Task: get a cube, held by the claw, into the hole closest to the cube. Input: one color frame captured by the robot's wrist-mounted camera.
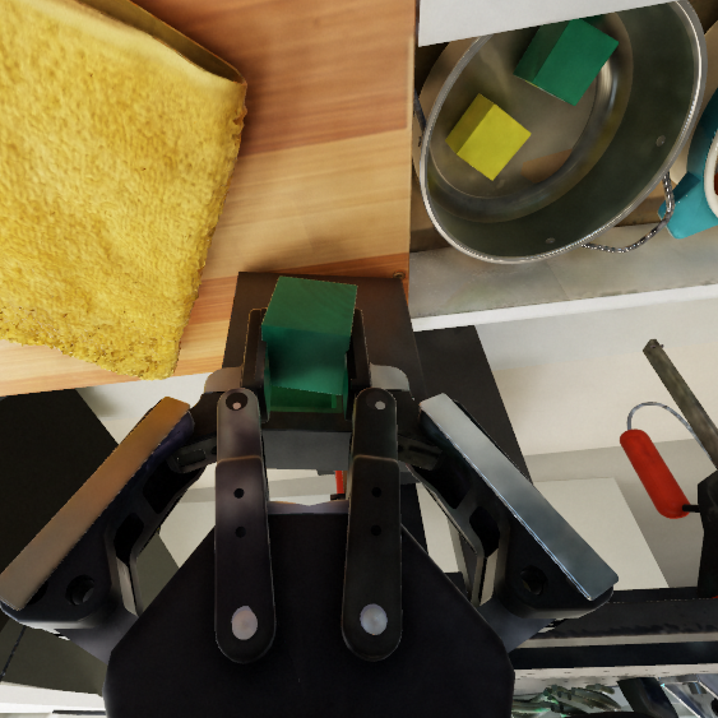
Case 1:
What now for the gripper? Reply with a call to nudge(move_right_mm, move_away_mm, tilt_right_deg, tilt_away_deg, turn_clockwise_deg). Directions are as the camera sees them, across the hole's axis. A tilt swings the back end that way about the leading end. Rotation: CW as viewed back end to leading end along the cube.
nudge(-4.0, 5.7, 1, -4, -9)

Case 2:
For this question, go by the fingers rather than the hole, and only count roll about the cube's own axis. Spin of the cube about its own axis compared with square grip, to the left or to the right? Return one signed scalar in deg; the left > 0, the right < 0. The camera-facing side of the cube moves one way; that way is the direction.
10

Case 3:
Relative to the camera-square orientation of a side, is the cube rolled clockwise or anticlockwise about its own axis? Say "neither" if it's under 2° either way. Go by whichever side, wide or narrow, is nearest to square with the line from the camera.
Clockwise

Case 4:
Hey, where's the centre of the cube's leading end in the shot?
(309, 363)

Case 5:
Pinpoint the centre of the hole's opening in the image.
(298, 376)

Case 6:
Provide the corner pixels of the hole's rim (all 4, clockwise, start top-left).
(264, 348), (333, 351), (336, 408), (259, 405)

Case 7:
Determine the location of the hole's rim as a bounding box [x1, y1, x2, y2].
[259, 348, 336, 408]

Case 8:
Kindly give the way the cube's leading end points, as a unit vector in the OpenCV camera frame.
[-0.04, 0.69, 0.72]

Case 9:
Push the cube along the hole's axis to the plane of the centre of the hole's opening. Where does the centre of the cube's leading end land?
(307, 388)
